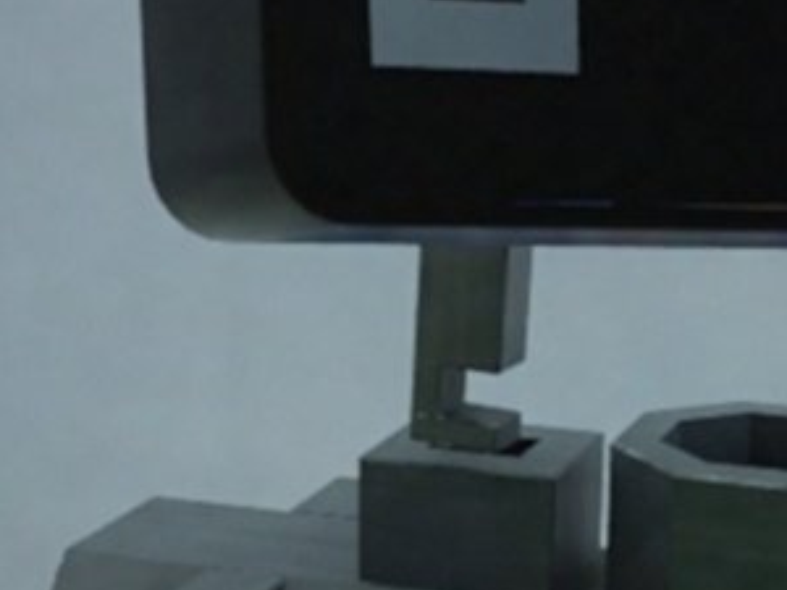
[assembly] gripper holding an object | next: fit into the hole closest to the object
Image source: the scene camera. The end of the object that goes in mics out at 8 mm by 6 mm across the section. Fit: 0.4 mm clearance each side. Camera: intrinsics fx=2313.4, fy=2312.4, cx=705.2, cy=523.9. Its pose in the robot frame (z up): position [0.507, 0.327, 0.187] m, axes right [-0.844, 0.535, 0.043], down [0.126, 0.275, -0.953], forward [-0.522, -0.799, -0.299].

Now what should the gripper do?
Tilt the object's top 3° left, pivoting on its leading end. Turn it 5° counterclockwise, as seen from its top. Shift the object 2 mm right and 9 mm farther from the camera. Then slide it straight in.
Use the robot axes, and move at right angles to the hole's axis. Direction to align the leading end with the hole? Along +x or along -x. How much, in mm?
6 mm -x
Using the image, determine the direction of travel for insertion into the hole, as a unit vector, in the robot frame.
[0.00, 0.00, -1.00]
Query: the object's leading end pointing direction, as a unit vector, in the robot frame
[0.04, -0.02, -1.00]
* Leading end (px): (464, 439)
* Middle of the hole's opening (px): (484, 443)
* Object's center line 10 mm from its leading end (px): (471, 325)
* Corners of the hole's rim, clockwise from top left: (425, 448), (450, 429), (542, 439), (519, 458)
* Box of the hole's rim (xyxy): [425, 429, 542, 458]
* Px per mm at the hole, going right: 11.2
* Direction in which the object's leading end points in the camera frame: [-0.09, 0.95, 0.29]
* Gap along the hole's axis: 3 mm
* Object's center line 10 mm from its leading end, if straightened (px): (466, 325)
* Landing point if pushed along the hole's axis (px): (464, 470)
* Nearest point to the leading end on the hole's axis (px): (485, 414)
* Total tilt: 3°
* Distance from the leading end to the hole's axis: 9 mm
